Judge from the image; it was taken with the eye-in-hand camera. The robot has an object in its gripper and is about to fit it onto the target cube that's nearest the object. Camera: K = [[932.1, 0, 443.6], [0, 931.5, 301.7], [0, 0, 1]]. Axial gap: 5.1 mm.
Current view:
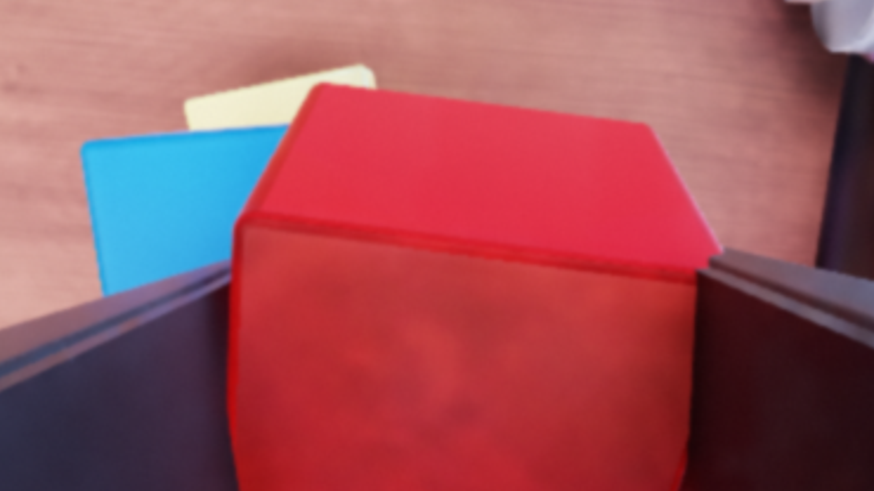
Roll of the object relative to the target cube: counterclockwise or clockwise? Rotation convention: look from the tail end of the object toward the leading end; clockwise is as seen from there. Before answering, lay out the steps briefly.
Across its leading end, its midline runs from (299, 241) to (619, 282)
Matched to the target cube, that would run from (301, 271) to (623, 252)
So it's rolled about 12° clockwise
Final answer: clockwise
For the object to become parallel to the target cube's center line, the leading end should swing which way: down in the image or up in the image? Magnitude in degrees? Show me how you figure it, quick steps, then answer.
Leading end at (461, 261)
20 mm back along its center line: (462, 379)
If it were straight, that would be at (478, 307)
The difference has a component of 74.2 px down in the image
At about 13.69 px/mm, that's 74.2 / 13.69 = 5.4 mm
Its tail end leans asin(5.4 / 20) = 16° that way, so its leading end points up in the image
Final answer: down, 16°
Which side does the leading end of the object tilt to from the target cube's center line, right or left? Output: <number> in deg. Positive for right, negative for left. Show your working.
Leading end at (461, 261)
20 mm back along its center line: (462, 379)
If it were straight, that would be at (478, 307)
The difference has a component of 14.7 px left
At about 14.09 px/mm, that's 14.7 / 14.09 = 1.0 mm
Its tail end leans asin(1.0 / 20) = 3° that way, so its leading end points right
Final answer: 3
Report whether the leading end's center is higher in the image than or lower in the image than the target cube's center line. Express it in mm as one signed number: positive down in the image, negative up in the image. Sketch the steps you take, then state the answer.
Leading end at (461, 261), target cube at (251, 280)
Gap along the axis ≈ 5.1 mm
Pushed straight on, it lands at (457, 253)
Its miss has a component of 26.1 px up in the image
Scale that way ≈ 10.28 px/mm
Offset = 26.1 / 10.28 = 2.5 mm
Final answer: -2.5
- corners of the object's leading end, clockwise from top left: (310, 75), (657, 123), (585, 415), (288, 379)
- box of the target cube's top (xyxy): [73, 115, 416, 436]
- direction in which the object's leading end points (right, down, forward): [0.01, -0.46, 0.89]
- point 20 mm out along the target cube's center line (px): (209, 329)
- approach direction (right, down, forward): [-0.04, -0.20, 0.98]
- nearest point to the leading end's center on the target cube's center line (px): (242, 291)
